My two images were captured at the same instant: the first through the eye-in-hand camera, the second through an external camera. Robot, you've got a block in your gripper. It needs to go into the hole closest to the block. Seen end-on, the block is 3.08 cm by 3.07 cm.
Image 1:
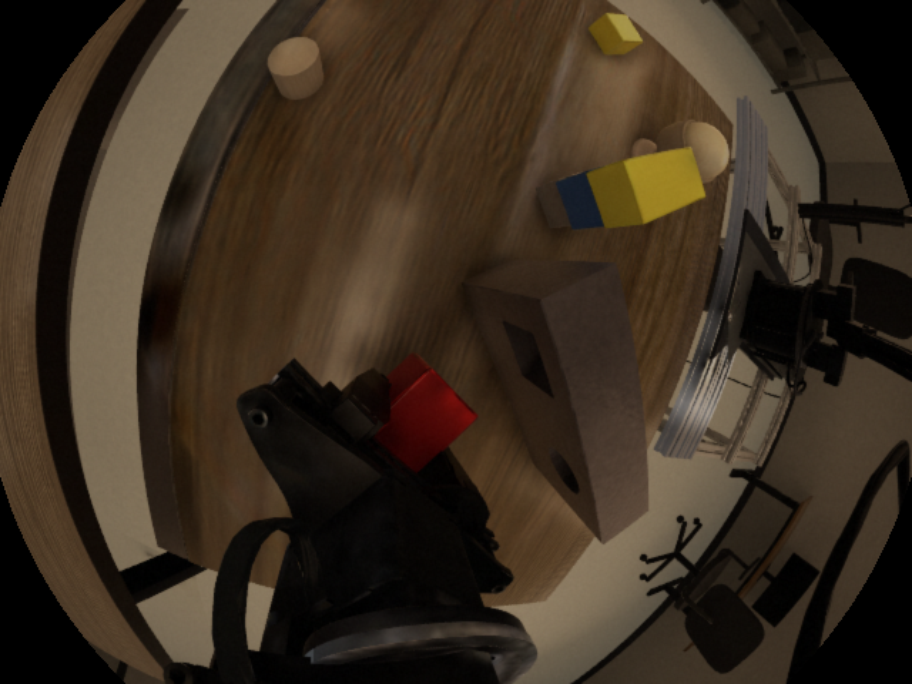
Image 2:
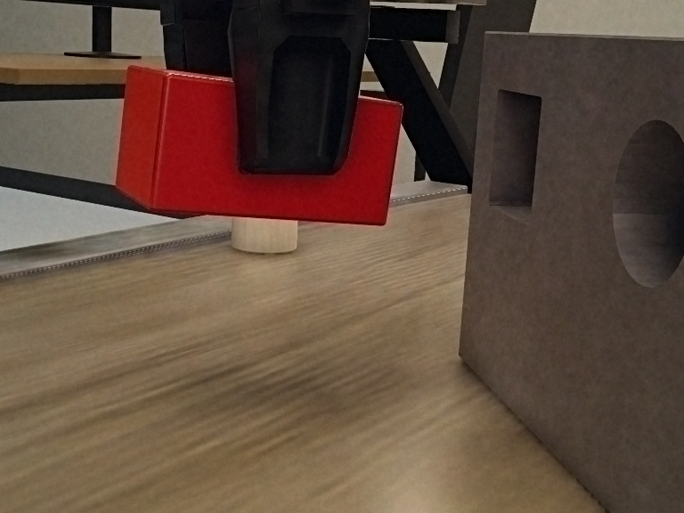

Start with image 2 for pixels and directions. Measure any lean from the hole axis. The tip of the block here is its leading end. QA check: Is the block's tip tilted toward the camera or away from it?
The tip is tilted 17° away from the camera.

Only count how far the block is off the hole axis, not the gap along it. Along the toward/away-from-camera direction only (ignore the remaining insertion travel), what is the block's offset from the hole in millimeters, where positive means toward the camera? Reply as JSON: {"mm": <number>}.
{"mm": -6.7}

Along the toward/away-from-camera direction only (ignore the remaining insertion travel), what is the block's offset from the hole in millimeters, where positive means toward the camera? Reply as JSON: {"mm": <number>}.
{"mm": -6.7}

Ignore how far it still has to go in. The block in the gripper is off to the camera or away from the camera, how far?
Away from the camera, 6.7 mm.

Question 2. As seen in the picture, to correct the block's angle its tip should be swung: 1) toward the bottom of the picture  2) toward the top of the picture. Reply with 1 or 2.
2

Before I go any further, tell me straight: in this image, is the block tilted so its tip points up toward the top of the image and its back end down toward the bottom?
No

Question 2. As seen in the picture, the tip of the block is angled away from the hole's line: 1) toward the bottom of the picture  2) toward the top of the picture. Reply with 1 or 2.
1

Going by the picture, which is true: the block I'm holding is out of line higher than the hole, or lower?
lower

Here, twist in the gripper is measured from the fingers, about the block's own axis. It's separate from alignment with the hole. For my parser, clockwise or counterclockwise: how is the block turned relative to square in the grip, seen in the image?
clockwise

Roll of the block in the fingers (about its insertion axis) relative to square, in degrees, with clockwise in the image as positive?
5°
